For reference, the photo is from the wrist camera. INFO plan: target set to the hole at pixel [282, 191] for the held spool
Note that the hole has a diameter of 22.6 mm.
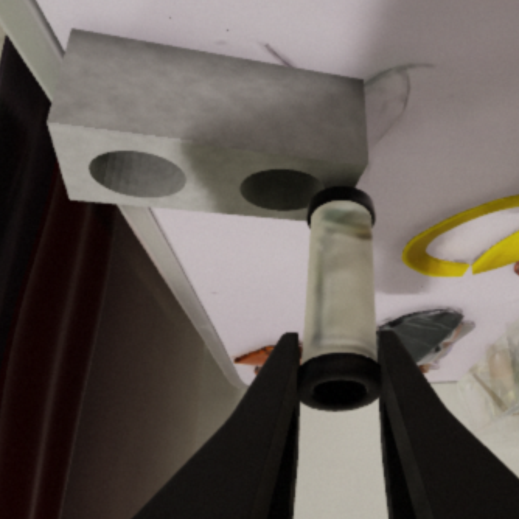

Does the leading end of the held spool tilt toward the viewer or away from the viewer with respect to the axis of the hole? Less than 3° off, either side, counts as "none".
Away
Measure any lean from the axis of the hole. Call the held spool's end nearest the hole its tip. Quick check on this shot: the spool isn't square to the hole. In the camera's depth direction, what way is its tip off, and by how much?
Away from the camera, 15°
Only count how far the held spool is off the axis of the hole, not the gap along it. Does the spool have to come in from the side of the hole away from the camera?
Yes
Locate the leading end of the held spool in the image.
(341, 208)
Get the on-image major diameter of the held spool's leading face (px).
68 px
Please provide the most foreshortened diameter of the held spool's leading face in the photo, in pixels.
46 px
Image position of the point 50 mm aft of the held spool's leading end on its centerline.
(345, 377)
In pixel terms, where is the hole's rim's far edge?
(284, 211)
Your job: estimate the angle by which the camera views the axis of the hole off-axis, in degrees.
60°
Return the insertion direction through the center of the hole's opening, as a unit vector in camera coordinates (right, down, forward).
[-0.06, -0.88, 0.47]
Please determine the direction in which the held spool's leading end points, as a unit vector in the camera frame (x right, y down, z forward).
[-0.07, -0.73, 0.68]
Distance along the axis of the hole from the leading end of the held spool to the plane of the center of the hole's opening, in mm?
4 mm
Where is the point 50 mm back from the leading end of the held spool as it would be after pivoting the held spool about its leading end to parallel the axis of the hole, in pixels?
(347, 397)
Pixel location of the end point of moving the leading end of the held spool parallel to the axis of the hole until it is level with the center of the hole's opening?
(340, 196)
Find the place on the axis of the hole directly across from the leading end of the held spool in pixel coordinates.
(282, 203)
